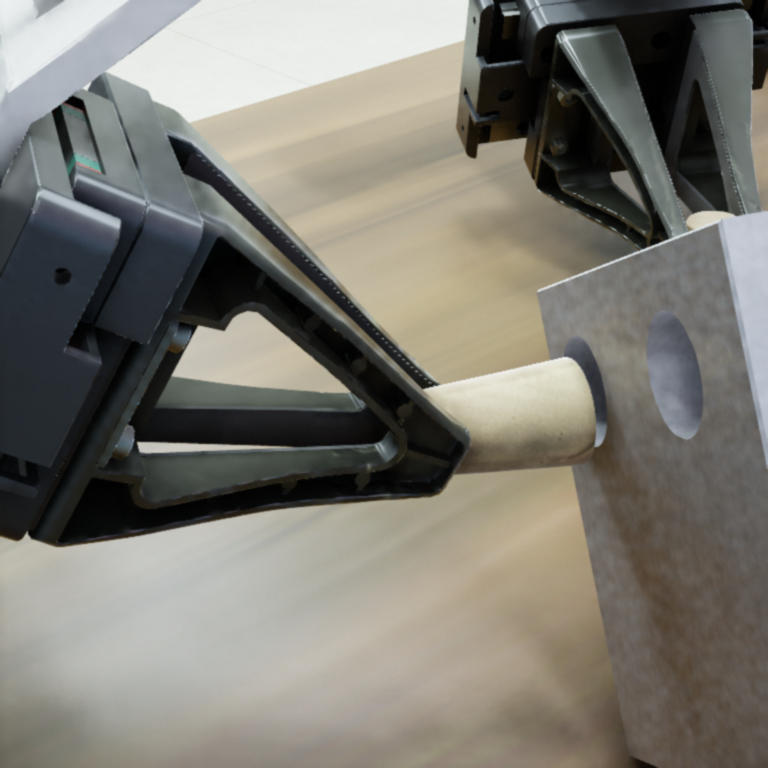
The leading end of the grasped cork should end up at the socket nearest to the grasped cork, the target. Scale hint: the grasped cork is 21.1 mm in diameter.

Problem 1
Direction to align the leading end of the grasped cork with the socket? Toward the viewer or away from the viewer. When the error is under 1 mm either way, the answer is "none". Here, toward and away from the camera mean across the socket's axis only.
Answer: away

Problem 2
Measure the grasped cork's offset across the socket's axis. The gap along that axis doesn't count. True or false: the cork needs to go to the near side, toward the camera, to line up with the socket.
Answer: False

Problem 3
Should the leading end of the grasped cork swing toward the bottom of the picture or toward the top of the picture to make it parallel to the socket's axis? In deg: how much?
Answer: 3° up

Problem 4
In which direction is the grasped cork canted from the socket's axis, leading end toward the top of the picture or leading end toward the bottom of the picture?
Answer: down

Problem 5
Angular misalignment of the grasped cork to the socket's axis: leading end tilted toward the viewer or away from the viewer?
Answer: away

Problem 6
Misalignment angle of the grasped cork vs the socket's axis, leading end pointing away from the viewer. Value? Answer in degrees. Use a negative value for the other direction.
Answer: 3
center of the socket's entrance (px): (584,391)
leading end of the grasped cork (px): (574,410)
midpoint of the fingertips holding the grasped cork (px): (438,440)
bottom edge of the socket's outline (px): (596,447)
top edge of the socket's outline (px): (573,335)
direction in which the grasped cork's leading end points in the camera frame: [0.95, -0.14, 0.27]
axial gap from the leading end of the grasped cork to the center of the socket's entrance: 3.5 mm
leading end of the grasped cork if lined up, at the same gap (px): (567,394)
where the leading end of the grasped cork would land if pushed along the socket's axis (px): (591,407)
